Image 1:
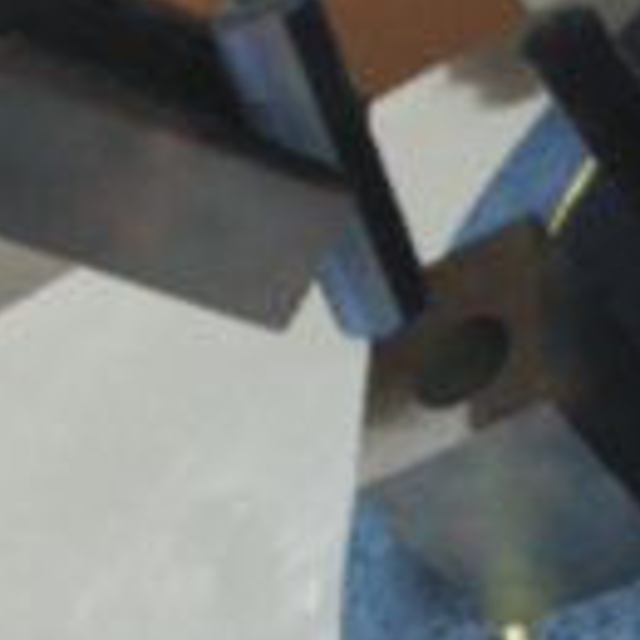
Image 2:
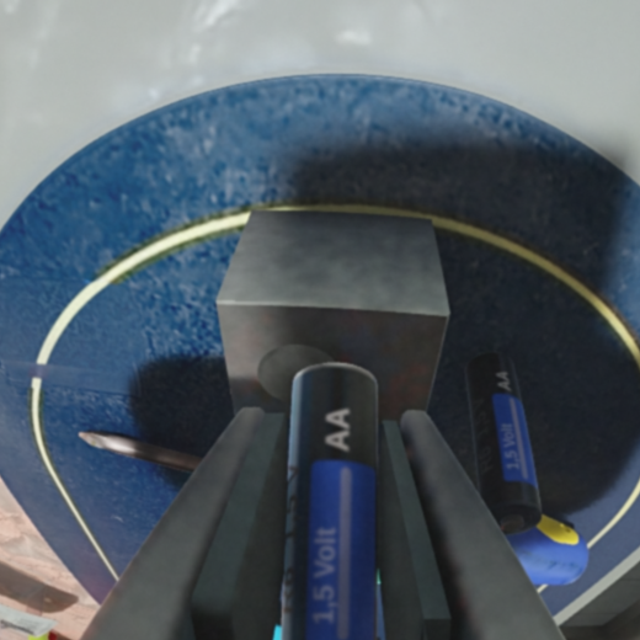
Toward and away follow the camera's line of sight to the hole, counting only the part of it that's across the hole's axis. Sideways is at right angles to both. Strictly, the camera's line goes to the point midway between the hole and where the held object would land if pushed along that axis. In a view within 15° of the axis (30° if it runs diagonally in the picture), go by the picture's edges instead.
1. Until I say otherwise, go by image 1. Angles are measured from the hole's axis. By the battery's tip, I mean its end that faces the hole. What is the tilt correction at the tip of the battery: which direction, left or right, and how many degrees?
Right, 16°

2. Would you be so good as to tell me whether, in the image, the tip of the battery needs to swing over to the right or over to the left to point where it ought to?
It needs to swing 16° over to the right.

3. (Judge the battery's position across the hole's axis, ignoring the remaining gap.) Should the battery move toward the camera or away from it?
toward

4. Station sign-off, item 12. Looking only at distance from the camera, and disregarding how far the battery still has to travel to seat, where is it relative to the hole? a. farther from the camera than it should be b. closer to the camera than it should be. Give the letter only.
a

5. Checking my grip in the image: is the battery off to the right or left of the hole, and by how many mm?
Left, 3.1 mm

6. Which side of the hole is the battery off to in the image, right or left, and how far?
Left, 3.1 mm

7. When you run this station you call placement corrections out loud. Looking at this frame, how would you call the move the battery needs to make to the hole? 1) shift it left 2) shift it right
2
